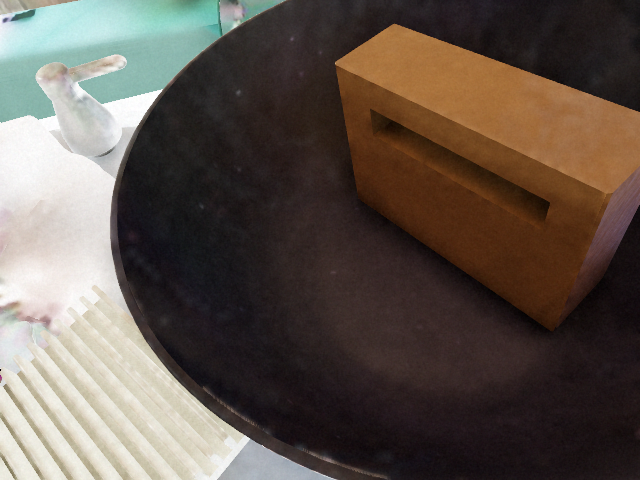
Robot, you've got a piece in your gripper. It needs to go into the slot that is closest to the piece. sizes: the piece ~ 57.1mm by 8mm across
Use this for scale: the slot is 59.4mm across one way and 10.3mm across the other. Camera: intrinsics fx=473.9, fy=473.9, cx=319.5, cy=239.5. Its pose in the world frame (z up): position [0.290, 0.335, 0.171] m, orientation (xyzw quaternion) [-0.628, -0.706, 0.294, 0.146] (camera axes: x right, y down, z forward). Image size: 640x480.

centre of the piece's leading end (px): (166, 349)
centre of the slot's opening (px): (447, 163)
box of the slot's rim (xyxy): [369, 108, 550, 230]
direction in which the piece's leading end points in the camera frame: [0.63, -0.68, 0.37]
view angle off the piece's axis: 89°
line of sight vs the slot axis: 55°
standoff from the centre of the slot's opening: 86 mm
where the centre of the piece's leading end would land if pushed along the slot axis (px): (422, 148)
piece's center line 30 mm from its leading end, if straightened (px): (46, 444)

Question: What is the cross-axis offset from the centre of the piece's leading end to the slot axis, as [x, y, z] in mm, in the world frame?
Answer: [5.7, 7.0, -0.4]

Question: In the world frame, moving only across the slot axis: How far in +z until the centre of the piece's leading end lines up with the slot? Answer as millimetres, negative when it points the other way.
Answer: 0

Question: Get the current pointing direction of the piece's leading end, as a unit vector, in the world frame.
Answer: [-0.87, 0.50, 0.01]

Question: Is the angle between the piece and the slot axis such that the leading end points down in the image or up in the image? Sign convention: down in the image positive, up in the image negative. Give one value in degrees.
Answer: -8

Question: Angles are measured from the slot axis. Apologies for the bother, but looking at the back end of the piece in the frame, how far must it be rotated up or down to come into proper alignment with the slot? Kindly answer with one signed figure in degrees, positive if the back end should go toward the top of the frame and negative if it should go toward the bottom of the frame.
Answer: +8°

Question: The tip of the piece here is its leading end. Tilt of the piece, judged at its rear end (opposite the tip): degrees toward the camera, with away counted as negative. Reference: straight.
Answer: 5°

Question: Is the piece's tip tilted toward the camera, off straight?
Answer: No.

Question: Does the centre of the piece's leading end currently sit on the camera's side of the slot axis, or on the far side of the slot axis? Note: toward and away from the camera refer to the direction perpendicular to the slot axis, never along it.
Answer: far side

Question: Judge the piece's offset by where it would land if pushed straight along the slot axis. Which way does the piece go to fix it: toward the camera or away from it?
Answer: Toward the camera, 5 mm.

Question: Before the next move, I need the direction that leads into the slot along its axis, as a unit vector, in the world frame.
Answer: [-0.77, 0.63, 0.00]
